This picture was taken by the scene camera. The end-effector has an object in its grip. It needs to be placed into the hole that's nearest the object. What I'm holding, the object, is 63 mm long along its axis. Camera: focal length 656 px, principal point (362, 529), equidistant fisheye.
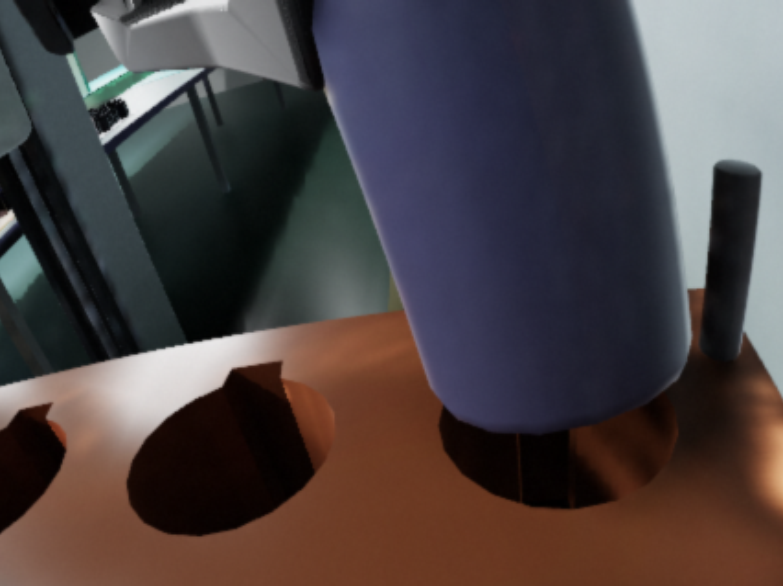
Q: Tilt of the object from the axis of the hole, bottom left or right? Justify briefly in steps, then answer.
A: Bottom at (560, 363)
30 mm back along its center line: (493, 95)
If it were straight, that would be at (543, 94)
The difference has a component of 50.7 px left
At about 11.05 px/mm, that's 50.7 / 11.05 = 4.6 mm
Its top leans asin(4.6 / 30) = 9° that way, so its bottom points right
Answer: Right
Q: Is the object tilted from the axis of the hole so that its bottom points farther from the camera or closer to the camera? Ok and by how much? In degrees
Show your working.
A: If it were straight, the object would be seen about 54° from end-on
It's seen about 62° from end-on
Its top leans 62 - 54 = 8° farther from the camera, so its bottom points closer to the camera
Answer: 8 degrees closer
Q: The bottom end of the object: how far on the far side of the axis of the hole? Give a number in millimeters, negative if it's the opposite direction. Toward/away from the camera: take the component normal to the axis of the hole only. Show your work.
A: Bottom at (560, 363), hole at (555, 405)
Gap along the axis ≈ 7.6 mm
Pushed straight in, it lands at (561, 416)
Its miss has a component of 10.8 px closer to the camera
Scale that way ≈ 5.34 px/mm
Offset = 10.8 / 5.34 = 2.0 mm
Answer: -2.0
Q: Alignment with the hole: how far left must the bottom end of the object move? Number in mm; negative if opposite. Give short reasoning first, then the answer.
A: Bottom at (560, 363), hole at (555, 405)
Gap along the axis ≈ 7.6 mm
Pushed straight in, it lands at (561, 416)
Its miss has a component of 5.8 px right
Scale that way ≈ 8.26 px/mm
Offset = 5.8 / 8.26 = 0.7 mm
Answer: 0.7
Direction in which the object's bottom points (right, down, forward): [0.33, 0.73, 0.60]
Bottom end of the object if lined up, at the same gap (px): (554, 353)
